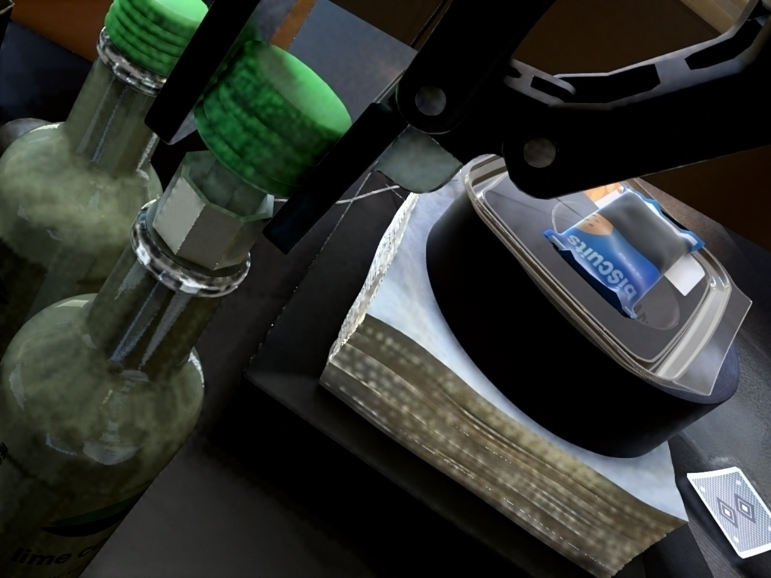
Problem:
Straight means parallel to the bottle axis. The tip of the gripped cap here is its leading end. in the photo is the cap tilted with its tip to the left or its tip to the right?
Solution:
left
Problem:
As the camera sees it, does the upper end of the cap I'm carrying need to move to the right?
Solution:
No
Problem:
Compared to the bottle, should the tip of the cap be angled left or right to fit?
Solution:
Right.
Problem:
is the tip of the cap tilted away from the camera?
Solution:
no
